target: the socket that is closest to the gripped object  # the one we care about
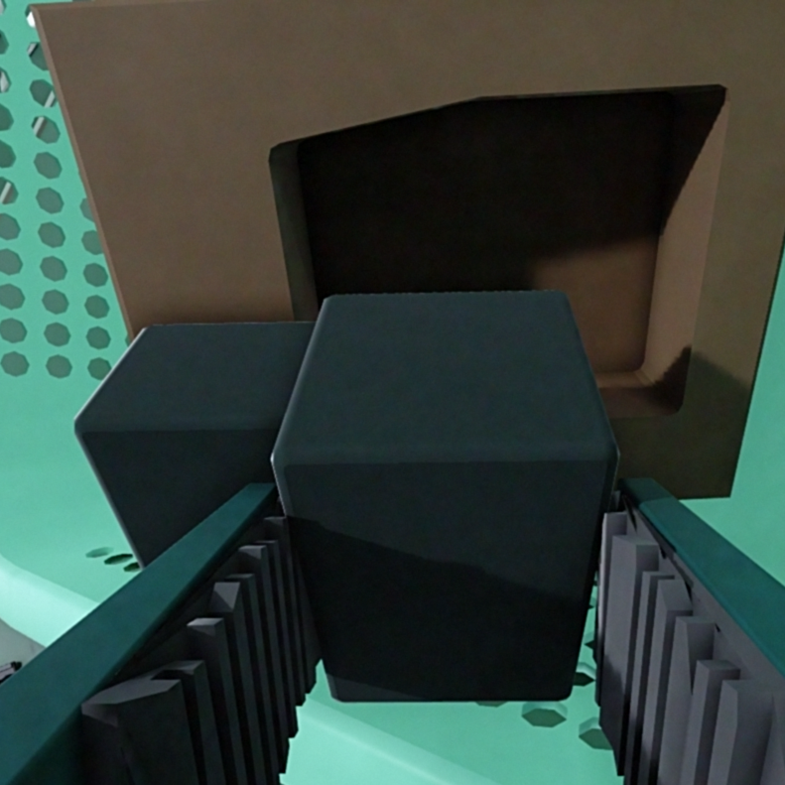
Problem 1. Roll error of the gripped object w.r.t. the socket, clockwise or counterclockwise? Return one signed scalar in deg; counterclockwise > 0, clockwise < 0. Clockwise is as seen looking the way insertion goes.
-1
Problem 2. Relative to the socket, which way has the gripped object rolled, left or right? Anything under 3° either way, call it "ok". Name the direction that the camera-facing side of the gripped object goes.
ok
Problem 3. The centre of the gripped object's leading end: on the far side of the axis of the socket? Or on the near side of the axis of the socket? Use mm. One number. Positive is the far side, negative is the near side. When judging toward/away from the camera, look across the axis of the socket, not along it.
21.9
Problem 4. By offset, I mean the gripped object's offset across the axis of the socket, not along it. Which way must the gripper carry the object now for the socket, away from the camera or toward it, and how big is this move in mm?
Toward the camera, 21.9 mm.
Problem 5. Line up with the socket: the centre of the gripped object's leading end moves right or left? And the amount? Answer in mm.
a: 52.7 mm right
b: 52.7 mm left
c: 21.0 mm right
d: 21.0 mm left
c
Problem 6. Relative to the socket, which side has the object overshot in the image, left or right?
Left
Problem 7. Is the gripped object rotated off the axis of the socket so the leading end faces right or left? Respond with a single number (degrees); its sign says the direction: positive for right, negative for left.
1
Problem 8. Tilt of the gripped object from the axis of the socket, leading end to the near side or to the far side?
Near side
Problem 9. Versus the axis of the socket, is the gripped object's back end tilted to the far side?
Yes
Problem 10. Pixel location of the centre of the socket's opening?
(496, 280)
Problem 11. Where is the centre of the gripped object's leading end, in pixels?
(366, 425)
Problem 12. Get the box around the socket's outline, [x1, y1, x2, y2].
[270, 84, 722, 424]
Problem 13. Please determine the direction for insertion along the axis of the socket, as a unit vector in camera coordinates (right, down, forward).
[-0.02, -0.52, 0.86]
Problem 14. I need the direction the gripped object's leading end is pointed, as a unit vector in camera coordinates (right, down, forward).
[0.01, -0.67, 0.75]
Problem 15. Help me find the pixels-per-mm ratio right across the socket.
6.5
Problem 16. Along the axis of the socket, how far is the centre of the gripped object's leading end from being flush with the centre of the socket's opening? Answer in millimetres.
Hard to tell when looking along the axis: about 0 to 8 mm. A look from the side would help.
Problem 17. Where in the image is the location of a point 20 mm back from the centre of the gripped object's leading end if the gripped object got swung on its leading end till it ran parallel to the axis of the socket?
(354, 484)
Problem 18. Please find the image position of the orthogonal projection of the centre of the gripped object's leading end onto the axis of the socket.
(499, 287)
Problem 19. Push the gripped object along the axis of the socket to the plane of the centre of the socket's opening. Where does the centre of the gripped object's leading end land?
(368, 413)
